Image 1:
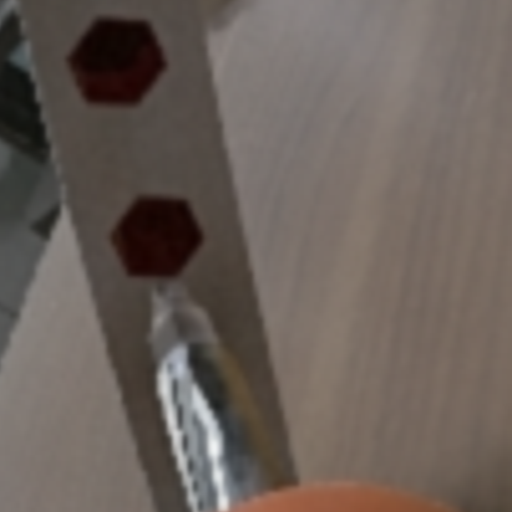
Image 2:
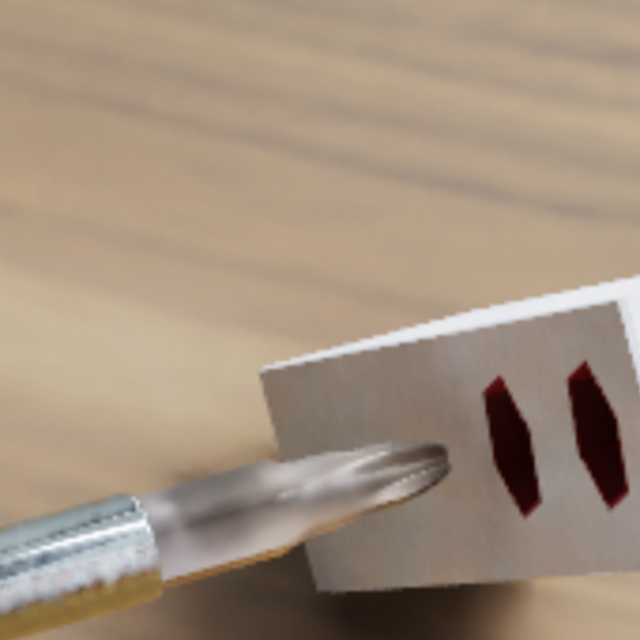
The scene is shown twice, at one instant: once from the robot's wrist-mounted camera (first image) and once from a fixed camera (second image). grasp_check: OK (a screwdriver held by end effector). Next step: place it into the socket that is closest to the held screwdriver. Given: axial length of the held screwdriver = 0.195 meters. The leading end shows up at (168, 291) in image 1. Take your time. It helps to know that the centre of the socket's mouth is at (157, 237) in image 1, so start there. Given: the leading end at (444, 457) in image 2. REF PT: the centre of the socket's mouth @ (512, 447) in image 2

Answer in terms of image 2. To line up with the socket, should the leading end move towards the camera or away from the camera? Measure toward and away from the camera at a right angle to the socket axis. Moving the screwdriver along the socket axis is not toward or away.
Towards

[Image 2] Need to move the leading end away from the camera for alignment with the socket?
No

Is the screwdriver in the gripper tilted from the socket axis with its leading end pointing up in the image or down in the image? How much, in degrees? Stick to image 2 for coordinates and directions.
Up, 1°

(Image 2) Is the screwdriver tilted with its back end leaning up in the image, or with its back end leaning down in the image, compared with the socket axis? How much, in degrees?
Down, 1°
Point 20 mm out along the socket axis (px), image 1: (178, 303)
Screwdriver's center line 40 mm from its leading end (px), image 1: (224, 451)
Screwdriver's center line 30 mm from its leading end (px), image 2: (70, 565)
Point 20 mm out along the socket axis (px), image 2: (261, 516)
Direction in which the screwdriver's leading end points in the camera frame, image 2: [0.90, -0.28, 0.34]
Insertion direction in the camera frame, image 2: [0.91, -0.27, 0.32]
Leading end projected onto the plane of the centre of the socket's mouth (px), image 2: (490, 445)
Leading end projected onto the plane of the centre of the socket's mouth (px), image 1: (164, 279)
